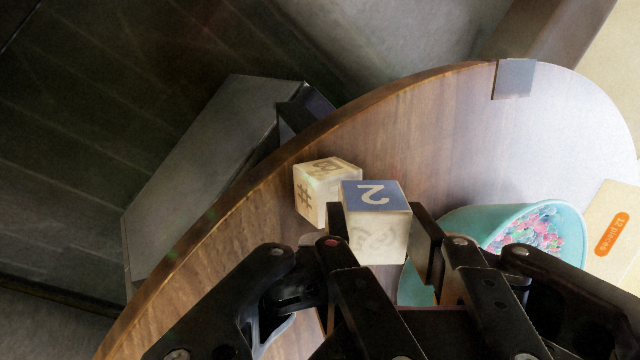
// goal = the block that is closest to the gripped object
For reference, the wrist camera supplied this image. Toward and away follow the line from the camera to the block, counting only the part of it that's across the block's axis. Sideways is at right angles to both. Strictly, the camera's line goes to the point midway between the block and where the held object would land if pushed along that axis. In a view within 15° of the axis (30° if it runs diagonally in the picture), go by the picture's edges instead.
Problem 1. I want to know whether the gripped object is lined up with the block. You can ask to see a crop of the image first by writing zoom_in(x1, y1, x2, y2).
zoom_in(280, 110, 460, 290)
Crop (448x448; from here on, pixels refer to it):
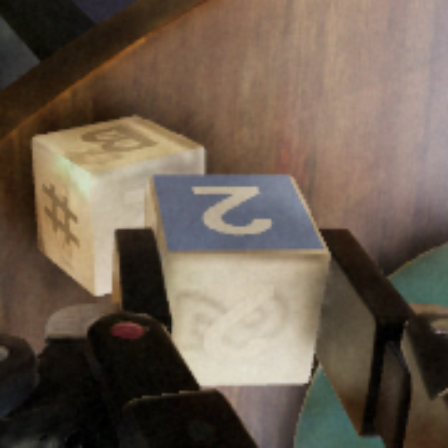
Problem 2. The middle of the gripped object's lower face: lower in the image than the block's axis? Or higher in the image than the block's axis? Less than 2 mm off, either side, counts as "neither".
Higher
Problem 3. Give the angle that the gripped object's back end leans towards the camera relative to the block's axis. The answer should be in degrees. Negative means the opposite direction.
17
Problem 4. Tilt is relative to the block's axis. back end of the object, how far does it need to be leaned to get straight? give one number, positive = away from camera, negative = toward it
+17°
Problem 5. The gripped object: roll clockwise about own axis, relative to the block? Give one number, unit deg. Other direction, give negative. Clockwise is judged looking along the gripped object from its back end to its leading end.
1
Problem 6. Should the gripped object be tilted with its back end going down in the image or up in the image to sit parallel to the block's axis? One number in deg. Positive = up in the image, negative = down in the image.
22
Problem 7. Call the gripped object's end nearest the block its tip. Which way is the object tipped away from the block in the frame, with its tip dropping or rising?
rising
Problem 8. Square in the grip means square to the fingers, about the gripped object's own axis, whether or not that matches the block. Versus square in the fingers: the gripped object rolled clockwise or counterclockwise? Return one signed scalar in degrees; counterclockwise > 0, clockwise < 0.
0
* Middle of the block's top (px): [151, 221]
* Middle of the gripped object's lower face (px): [213, 235]
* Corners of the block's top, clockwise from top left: [89, 172], [206, 145], [206, 265], [95, 299]
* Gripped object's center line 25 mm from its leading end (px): [235, 308]
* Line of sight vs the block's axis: 39 degrees
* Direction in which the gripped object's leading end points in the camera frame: [-0.05, -0.47, 0.88]
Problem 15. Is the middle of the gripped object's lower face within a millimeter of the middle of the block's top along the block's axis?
No
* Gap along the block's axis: 16 mm
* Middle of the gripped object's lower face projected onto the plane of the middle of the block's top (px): [171, 210]
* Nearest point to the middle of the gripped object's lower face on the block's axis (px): [192, 247]
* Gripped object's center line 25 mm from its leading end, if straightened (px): [294, 283]
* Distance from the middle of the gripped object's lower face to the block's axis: 6 mm
